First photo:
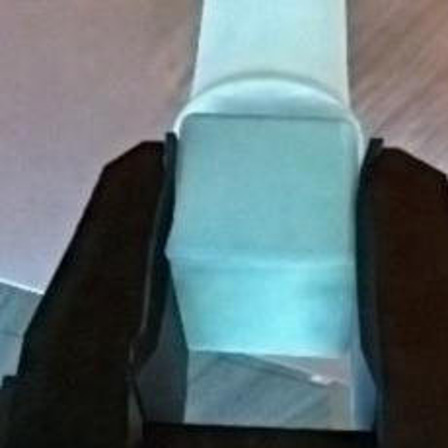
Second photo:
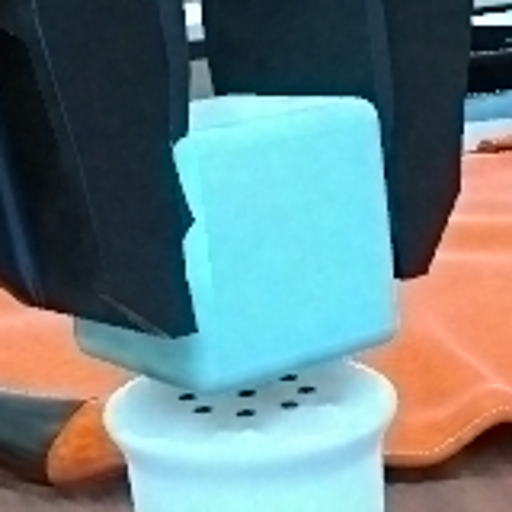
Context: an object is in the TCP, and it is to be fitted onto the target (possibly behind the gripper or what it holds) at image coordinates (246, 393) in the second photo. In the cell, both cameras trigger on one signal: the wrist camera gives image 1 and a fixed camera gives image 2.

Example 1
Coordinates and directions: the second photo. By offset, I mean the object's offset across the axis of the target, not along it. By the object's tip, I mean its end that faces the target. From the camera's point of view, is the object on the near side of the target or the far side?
The far side.
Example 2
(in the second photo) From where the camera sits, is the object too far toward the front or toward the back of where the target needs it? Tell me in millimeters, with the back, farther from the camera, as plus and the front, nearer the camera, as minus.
+2 mm
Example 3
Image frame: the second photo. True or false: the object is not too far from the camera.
False
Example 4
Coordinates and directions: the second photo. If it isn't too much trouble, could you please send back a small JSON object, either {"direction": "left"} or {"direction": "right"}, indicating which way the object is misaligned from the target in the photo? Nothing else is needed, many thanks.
{"direction": "left"}
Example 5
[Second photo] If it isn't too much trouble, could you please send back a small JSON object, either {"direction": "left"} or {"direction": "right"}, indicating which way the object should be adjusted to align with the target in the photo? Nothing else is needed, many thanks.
{"direction": "right"}
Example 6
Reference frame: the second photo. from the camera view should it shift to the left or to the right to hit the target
to the right
